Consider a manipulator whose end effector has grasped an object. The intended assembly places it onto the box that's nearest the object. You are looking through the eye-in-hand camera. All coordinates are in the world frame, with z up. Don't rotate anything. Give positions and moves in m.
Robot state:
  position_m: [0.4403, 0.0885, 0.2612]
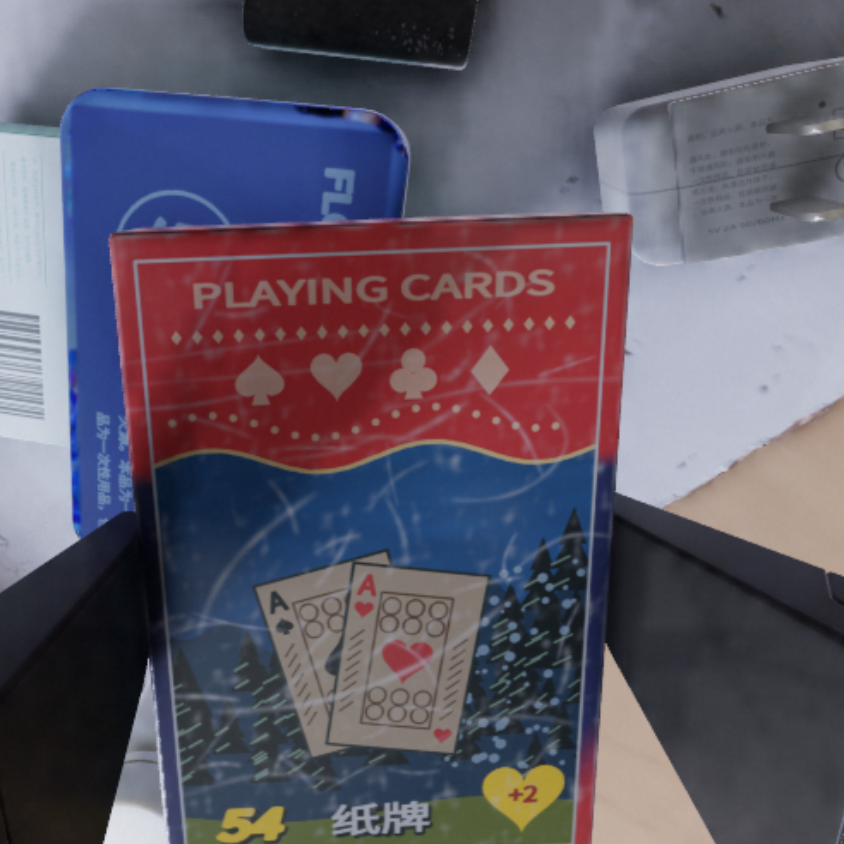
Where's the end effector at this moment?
[0.4403, 0.0885, 0.2612]
